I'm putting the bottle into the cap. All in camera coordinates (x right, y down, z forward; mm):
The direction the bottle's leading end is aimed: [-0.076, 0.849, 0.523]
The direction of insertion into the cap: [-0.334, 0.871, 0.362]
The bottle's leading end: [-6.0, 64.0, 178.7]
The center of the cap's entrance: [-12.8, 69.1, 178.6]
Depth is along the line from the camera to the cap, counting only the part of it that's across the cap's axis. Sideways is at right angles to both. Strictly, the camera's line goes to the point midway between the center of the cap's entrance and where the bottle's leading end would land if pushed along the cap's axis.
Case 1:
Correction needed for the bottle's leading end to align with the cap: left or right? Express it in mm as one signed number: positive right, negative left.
-4
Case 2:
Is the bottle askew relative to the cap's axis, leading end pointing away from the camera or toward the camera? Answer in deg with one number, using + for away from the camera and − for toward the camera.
13
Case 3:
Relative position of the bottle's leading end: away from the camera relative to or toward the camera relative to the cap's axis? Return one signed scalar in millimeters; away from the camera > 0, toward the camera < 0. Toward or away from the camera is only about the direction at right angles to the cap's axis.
3
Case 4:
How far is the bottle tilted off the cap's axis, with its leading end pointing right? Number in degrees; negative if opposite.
12
